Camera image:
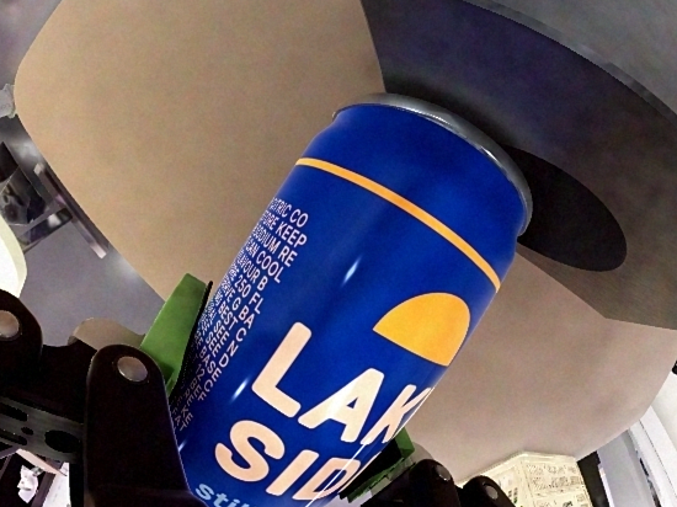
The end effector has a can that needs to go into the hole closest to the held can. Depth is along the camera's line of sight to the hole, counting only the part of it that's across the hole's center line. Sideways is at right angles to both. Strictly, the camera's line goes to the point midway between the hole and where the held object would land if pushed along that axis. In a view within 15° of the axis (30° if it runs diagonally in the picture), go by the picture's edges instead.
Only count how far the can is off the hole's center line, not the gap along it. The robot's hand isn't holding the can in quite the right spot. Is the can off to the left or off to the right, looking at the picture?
It's off to the left.
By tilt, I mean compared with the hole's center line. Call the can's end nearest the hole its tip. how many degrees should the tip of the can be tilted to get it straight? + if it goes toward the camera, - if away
+3°
